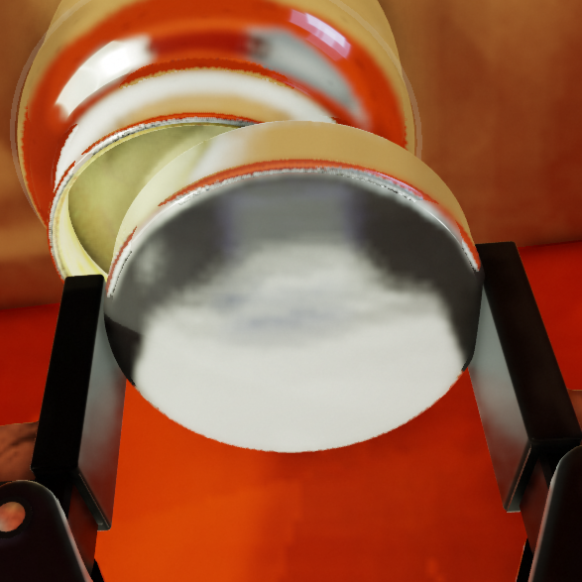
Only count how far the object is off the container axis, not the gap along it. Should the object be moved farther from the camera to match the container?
No
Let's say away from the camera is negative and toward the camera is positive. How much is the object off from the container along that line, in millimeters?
-2.1 mm
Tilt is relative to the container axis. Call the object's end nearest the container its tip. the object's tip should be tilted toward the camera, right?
yes
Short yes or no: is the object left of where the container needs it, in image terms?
No
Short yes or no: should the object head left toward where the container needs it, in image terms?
Yes
